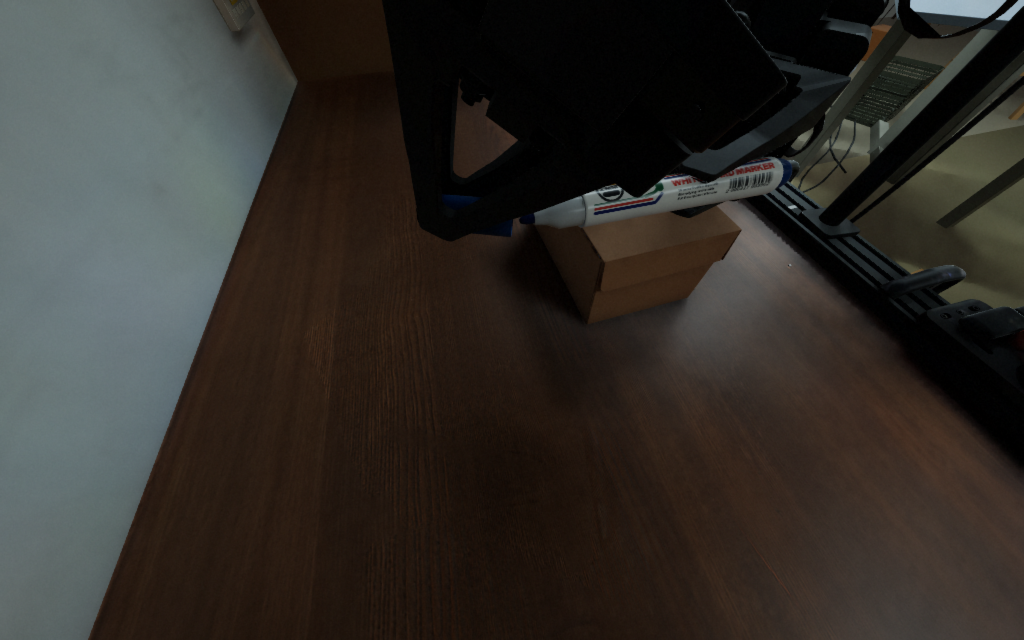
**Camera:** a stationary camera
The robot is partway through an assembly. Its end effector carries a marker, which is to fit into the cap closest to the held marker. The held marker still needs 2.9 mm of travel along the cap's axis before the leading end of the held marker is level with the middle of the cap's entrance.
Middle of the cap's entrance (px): (512, 219)
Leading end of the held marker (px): (519, 221)
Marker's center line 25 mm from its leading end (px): (573, 211)
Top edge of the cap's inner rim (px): (513, 202)
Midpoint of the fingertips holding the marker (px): (686, 194)
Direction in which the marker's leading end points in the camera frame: [-0.97, 0.21, -0.11]
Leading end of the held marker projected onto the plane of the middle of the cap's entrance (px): (512, 220)
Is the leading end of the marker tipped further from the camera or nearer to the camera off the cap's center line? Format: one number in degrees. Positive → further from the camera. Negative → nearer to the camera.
-12.2
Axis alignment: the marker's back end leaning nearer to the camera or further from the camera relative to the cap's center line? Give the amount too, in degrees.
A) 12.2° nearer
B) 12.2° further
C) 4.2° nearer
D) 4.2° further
B
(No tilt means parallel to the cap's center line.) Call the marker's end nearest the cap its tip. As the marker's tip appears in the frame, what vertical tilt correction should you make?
Tip tilted up
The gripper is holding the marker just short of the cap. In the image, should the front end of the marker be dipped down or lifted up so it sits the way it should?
up
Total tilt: 19.0°
